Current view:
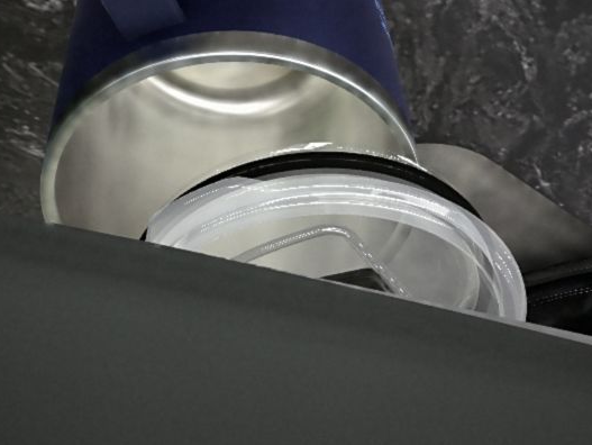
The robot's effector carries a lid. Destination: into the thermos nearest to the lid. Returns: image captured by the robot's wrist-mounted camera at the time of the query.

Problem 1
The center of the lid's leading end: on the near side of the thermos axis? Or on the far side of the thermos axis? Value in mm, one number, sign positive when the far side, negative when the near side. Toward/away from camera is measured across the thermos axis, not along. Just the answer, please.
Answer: 7
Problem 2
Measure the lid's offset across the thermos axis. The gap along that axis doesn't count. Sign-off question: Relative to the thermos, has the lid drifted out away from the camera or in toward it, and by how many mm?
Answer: Out away from the camera, 7 mm
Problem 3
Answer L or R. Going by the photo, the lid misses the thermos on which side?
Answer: R
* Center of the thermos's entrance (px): (235, 207)
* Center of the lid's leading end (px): (311, 268)
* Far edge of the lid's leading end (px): (314, 372)
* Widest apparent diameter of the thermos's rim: 358 px
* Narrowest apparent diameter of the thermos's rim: 255 px
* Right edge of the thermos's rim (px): (411, 196)
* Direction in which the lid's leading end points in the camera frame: [-0.08, -0.65, 0.76]
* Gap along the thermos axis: 15 mm
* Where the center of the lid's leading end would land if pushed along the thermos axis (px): (307, 222)
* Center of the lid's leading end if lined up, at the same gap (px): (236, 254)
